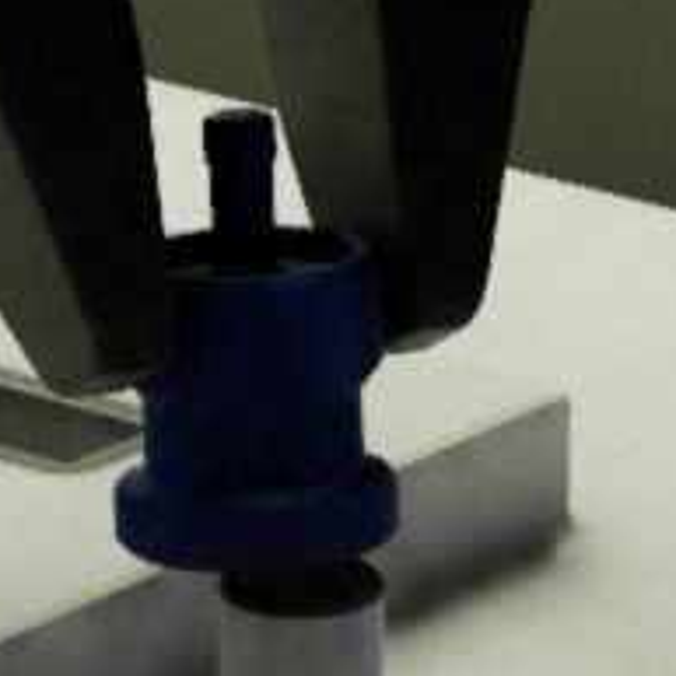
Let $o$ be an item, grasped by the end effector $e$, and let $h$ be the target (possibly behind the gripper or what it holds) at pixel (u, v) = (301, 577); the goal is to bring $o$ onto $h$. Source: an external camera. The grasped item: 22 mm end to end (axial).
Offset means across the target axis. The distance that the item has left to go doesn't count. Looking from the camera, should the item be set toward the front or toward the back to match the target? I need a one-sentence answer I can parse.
It should be set toward the front.
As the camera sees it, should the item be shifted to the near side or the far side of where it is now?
the near side
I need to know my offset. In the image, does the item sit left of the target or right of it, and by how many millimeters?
Left of it, 2.2 mm
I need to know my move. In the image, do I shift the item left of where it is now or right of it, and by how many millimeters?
Right of it, 2.2 mm
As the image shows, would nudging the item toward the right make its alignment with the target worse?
No
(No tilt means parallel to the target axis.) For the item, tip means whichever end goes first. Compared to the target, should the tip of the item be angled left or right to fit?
Left.
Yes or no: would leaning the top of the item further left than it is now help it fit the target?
no
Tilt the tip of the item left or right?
Left
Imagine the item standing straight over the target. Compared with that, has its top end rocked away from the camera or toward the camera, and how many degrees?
Away from the camera, 6 degrees.
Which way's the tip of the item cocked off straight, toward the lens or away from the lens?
Toward
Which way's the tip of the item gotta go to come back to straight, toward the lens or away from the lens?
Away
